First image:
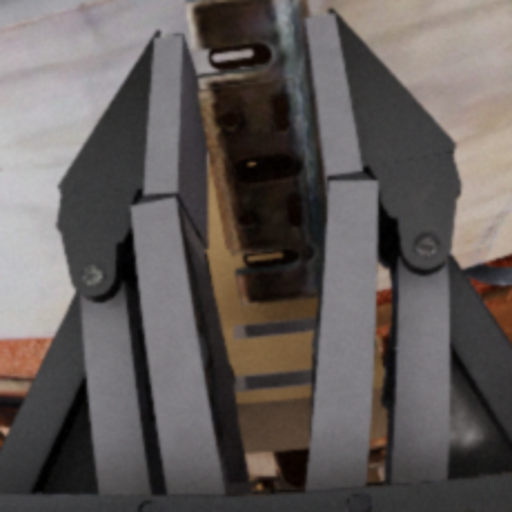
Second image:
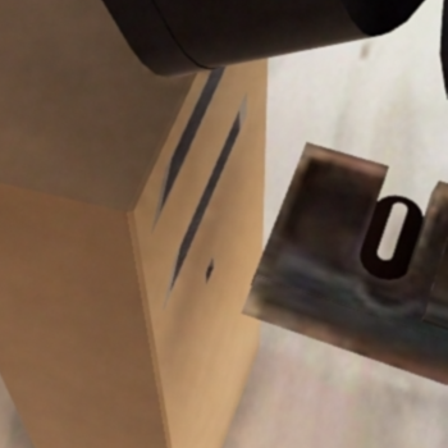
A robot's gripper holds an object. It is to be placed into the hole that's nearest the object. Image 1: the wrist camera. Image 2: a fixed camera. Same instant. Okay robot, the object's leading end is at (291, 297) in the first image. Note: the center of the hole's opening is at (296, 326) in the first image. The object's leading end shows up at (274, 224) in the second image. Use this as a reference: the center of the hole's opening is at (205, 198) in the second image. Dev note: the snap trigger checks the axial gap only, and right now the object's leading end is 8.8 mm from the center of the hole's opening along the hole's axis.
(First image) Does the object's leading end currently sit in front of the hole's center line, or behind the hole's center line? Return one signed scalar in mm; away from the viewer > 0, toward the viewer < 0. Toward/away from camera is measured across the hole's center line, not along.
3
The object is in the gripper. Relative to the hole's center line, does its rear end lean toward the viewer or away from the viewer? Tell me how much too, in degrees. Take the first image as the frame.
Away, 10°
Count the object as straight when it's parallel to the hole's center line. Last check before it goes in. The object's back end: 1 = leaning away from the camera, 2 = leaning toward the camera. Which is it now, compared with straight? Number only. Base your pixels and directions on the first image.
1
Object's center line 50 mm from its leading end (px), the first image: (267, 127)
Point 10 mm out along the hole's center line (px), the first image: (293, 303)
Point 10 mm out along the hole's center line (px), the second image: (283, 215)
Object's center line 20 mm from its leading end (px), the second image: (433, 276)
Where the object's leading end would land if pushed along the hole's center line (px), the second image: (207, 209)
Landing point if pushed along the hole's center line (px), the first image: (294, 318)
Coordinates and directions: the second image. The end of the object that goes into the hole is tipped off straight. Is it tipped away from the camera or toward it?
toward
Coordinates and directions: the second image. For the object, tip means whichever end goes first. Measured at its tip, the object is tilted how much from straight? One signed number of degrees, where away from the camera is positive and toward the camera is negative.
-8°
